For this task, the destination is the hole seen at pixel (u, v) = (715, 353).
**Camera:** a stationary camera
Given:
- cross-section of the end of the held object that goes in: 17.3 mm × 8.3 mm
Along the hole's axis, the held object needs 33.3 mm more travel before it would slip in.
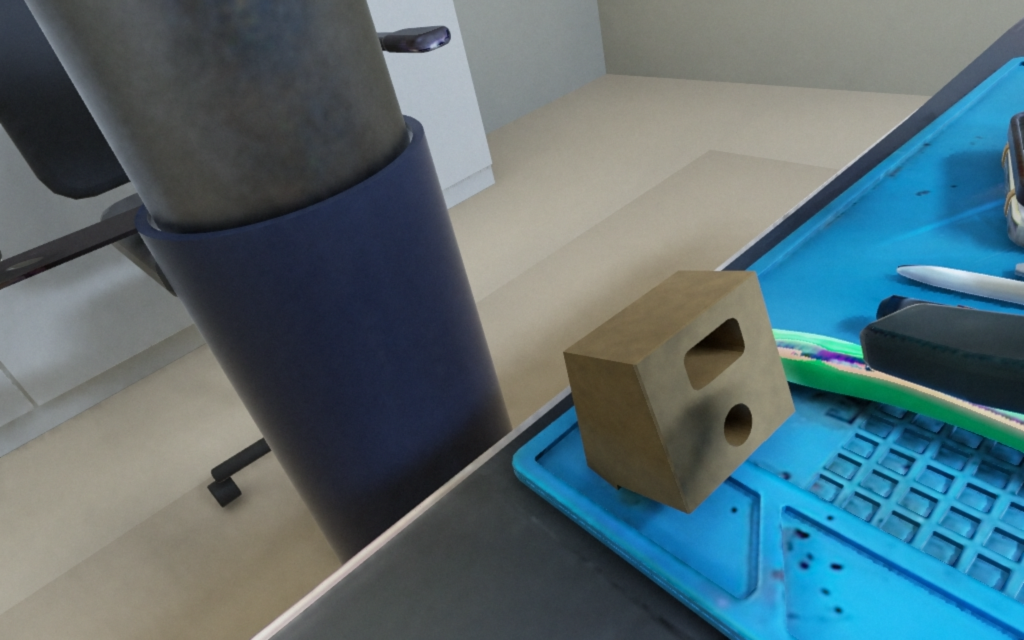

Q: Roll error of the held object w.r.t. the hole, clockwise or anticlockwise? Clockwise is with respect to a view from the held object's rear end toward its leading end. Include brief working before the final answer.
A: Across its leading end, its midline runs from (873,317) to (878,357)
Matched to the hole, that would run from (871,318) to (880,356)
So it's rolled about 5° clockwise
So: clockwise
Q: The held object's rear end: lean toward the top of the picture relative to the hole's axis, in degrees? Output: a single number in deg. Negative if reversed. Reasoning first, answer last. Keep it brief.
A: Leading end at (876,337)
10 mm back along its center line: (934,347)
If it were straight, that would be at (938,343)
The difference has a component of 4.9 px toward the bottom of the picture
At about 6.21 px/mm, that's 4.9 / 6.21 = 0.8 mm
Its rear end leans asin(0.8 / 10) = 5° that way, so its leading end points toward the top of the picture
So: -5
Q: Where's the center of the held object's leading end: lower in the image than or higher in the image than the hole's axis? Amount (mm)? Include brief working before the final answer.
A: Leading end at (876,337), hole at (715,353)
Gap along the axis ≈ 33.3 mm
Pushed straight in, it lands at (720,323)
Its miss has a component of 30.7 px toward the top of the picture
Scale that way ≈ 4.6 px/mm
Offset = 30.7 / 4.6 = 6.7 mm
So: higher, 6.7 mm
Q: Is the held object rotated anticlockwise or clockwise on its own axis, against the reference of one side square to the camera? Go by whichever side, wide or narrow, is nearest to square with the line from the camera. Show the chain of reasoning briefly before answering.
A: Across its leading end, its midline runs from (873,317) to (878,357)
Square to the camera, that would run from (880,315) to (871,358)
So it's rolled about 30° anticlockwise
So: anticlockwise
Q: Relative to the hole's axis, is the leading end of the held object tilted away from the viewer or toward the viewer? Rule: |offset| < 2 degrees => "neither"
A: away
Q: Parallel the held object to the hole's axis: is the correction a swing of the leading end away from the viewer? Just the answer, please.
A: no
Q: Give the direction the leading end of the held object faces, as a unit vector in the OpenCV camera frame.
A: [-0.44, -0.14, 0.89]
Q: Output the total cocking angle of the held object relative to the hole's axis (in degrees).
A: 8 degrees
